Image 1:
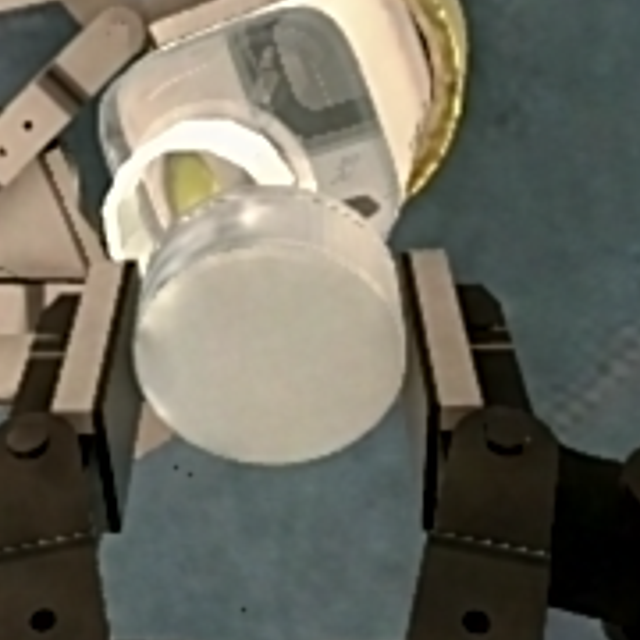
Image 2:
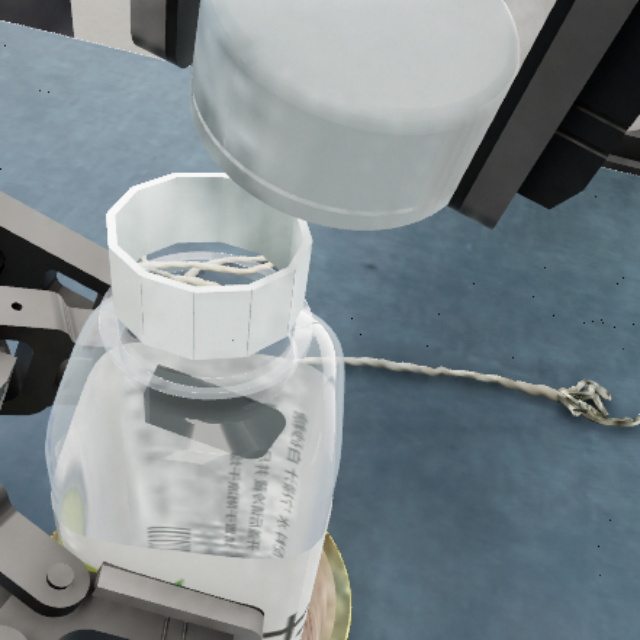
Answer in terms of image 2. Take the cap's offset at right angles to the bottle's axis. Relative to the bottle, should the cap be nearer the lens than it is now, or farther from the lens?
Farther
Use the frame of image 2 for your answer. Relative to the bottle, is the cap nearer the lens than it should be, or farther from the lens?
Nearer
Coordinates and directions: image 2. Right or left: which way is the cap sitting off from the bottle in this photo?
right
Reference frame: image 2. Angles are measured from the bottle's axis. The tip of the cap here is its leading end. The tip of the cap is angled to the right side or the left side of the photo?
It is angled to the left side.
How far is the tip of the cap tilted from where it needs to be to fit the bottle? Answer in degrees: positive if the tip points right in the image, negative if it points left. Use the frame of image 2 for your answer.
-5°
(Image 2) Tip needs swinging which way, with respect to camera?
Toward the camera.
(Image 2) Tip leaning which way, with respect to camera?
Away from the camera.
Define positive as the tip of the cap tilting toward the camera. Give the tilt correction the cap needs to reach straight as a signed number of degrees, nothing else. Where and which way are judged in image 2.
13
